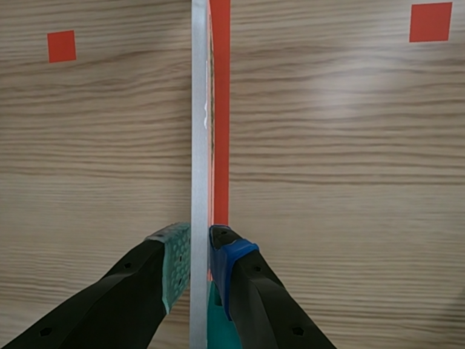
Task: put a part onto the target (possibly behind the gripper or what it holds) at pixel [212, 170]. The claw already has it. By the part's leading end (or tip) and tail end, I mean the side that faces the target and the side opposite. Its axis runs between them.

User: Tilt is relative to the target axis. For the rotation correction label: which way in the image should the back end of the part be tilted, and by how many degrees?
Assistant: Left, 11°

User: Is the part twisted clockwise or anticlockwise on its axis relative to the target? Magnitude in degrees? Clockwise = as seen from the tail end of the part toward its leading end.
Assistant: Anticlockwise, 1°

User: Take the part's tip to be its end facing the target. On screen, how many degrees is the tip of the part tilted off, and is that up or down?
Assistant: 3°, down
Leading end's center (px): x=208, y=169
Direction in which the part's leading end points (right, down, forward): [-0.03, 0.05, 1.00]
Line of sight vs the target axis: 14°
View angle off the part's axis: 5°

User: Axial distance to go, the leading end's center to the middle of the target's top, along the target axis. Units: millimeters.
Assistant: Can't tell exactly from nearly end-on: probably 3 to 20 mm. A look from the side would help.
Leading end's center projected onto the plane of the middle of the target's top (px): x=214, y=169
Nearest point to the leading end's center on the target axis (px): x=206, y=170
